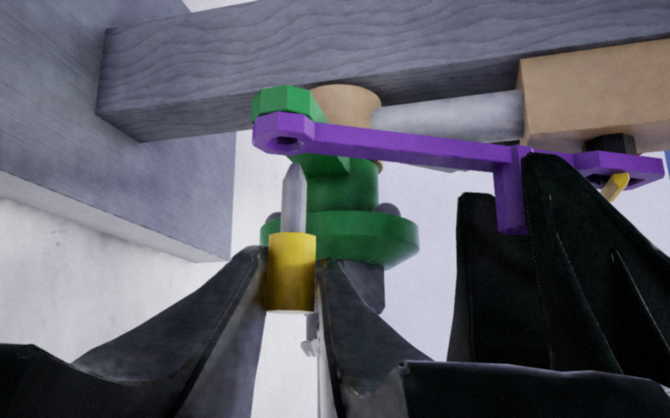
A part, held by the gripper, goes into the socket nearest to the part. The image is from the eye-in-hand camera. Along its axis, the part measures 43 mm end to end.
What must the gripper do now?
Move the part 3.3 mm to the left and 2.0 mm nearer to the camera. Then slide it straight in.
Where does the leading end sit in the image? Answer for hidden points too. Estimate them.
(295, 163)
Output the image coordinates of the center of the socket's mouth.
(284, 143)
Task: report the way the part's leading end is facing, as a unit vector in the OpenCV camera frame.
[0.01, -0.96, 0.27]
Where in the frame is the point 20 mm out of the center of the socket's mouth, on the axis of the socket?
(283, 209)
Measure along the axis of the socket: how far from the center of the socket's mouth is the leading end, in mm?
5.4 mm
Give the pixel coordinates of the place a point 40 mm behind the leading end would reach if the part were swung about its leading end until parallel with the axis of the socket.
(293, 301)
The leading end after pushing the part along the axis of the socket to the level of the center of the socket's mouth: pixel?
(295, 146)
